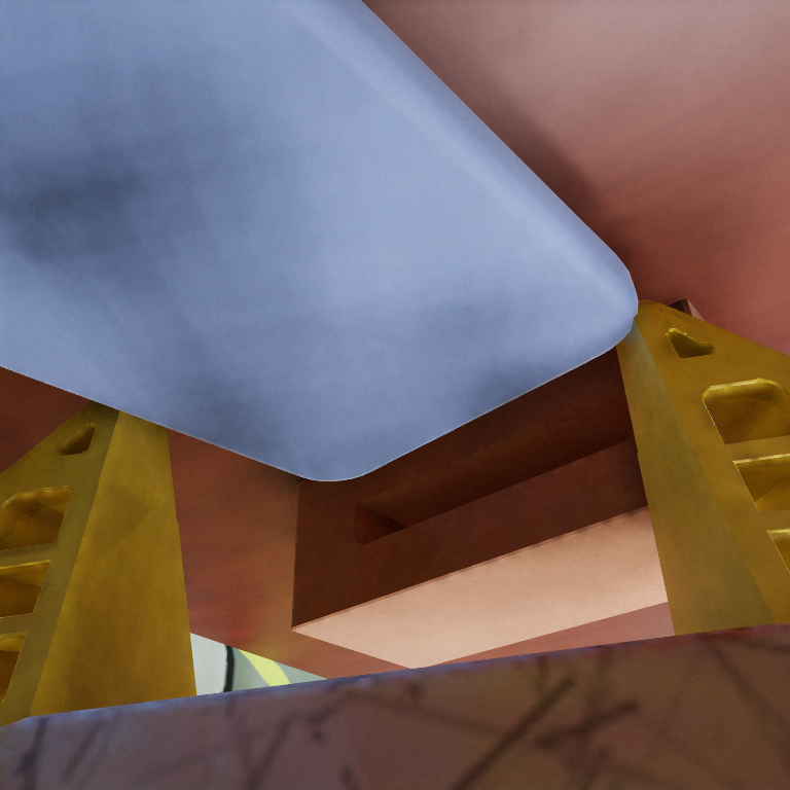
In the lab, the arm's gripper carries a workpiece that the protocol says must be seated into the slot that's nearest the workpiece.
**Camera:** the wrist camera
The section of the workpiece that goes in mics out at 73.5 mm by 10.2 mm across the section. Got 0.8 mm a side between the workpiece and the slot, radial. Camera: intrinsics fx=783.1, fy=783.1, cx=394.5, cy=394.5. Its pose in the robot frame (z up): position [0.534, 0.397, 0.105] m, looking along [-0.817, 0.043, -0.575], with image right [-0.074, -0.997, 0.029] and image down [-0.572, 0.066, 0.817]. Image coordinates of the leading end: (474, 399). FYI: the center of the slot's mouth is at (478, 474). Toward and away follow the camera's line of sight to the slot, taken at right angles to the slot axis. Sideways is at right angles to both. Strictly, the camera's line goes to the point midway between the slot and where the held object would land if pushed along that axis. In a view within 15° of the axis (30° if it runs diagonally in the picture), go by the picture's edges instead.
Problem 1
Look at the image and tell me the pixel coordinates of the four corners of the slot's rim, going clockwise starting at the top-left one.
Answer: (354, 504), (627, 386), (639, 435), (354, 548)

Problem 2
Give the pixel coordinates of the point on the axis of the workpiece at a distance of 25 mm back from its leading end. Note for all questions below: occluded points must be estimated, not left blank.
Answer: (385, 347)

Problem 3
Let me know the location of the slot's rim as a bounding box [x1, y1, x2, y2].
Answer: [354, 386, 639, 548]

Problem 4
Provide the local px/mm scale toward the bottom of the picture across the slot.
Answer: 4.5

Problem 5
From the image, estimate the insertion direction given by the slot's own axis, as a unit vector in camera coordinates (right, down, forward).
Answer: [0.65, 0.42, 0.63]

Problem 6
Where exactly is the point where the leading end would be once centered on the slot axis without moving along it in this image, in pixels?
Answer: (396, 424)

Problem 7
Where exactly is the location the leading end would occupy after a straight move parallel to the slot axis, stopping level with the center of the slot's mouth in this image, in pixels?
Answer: (553, 455)

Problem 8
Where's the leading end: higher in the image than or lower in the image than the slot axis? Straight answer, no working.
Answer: Higher

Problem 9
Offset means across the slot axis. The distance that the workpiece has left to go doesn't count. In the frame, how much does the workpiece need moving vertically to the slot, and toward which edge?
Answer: 12 mm, toward the bottom edge

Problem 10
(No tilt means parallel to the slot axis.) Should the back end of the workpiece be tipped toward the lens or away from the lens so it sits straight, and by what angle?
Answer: Away from the lens, 3°

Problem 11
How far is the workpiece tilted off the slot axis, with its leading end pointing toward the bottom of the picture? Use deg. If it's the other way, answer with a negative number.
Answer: -4

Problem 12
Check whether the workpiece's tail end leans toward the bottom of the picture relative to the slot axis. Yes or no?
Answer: Yes

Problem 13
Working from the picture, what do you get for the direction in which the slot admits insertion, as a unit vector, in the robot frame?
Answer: [-0.81, -0.59, 0.00]

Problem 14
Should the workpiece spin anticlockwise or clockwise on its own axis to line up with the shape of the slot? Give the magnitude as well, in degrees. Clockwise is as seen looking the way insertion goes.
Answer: 2° clockwise

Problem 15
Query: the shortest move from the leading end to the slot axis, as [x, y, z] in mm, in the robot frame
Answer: [-11.1, 15.2, -2.8]

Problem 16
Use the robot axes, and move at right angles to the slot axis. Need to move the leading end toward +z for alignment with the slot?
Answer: No

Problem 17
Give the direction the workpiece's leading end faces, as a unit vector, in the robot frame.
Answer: [-0.79, -0.60, -0.09]

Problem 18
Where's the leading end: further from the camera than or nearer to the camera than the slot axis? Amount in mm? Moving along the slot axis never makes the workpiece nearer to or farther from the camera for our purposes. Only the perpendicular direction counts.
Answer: 14 mm nearer

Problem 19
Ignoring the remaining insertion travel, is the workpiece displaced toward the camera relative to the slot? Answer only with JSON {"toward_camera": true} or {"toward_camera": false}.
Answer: {"toward_camera": true}
